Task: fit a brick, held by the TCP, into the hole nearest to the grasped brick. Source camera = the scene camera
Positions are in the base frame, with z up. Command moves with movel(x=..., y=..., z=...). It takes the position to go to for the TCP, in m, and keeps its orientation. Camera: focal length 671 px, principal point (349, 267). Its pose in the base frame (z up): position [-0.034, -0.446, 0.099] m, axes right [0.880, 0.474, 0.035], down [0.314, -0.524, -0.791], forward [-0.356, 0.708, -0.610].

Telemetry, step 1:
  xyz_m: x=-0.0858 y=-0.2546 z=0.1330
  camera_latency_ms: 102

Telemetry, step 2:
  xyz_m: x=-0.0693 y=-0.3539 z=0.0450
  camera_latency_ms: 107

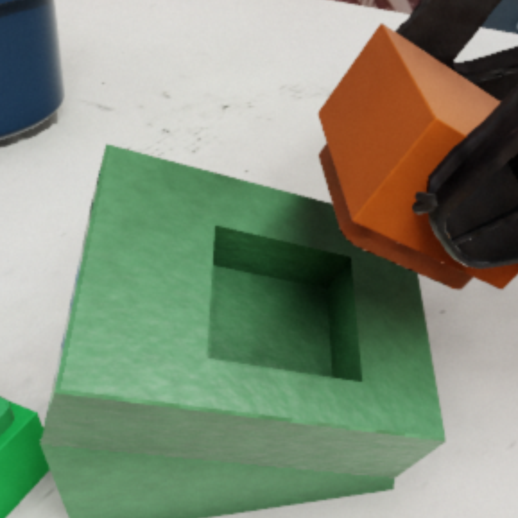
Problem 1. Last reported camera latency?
107 ms
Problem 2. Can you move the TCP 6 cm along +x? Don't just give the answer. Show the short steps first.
Now at x=-0.0693 y=-0.3539 z=0.0450
Move by x=0.0600 y=0.0000 z=0.0000
x: -0.0693 + 0.0600 = -0.0093
y: -0.3539 + 0.0000 = -0.3539
z: 0.0450 + 0.0000 = 0.0450
Answer: movel(x=-0.0093, y=-0.3539, z=0.0450)
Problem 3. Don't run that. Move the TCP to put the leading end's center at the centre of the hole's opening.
movel(x=-0.0929, y=-0.3512, z=0.0138)
